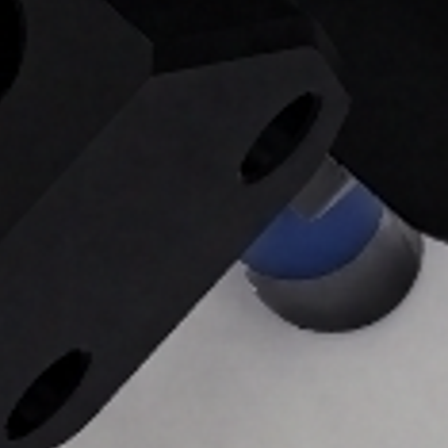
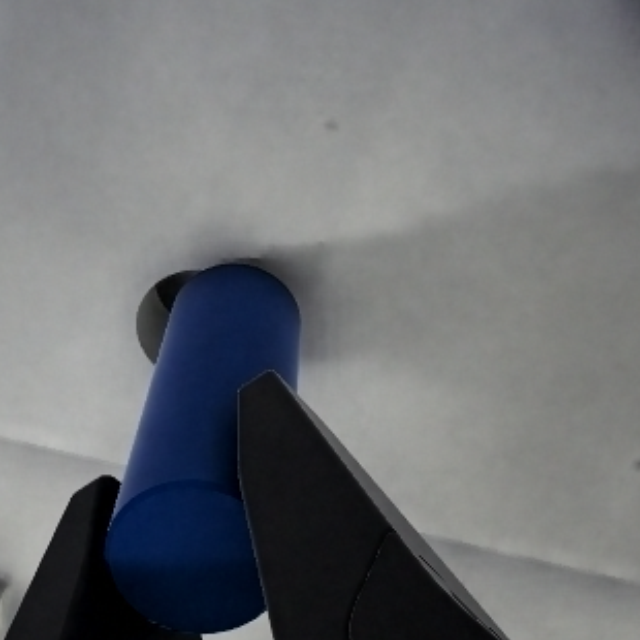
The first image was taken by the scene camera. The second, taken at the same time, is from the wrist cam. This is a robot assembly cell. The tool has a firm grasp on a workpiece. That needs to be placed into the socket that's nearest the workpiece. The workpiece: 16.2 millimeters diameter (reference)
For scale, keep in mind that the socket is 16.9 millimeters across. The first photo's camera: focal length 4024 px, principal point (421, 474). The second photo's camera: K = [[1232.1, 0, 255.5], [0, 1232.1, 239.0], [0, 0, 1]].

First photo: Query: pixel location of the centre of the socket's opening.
(331, 243)
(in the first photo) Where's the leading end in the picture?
(297, 197)
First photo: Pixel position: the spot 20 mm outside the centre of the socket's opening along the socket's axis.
(330, 184)
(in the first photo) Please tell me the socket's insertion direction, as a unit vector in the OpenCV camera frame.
[-0.02, 0.20, 0.98]
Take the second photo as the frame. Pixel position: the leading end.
(235, 321)
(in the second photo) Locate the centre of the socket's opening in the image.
(202, 329)
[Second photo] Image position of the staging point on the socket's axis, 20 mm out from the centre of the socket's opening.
(180, 418)
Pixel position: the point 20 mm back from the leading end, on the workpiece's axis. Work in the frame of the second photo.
(222, 400)
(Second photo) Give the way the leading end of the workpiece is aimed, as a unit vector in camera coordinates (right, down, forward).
[0.06, -0.37, 0.93]
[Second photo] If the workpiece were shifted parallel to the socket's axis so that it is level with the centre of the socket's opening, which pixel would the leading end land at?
(237, 314)
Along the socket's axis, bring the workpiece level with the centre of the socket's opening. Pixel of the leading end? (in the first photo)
(298, 202)
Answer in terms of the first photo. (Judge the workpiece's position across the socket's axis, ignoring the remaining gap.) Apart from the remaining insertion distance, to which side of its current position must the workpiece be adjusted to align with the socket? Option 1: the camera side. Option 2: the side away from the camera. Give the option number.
1
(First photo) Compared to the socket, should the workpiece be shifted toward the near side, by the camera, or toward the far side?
Toward the near side, 4.1 mm.
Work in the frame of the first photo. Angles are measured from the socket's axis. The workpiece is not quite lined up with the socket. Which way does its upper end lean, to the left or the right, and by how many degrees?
To the left, 5°
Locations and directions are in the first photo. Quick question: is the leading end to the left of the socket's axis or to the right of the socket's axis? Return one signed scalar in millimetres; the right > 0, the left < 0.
-3.0
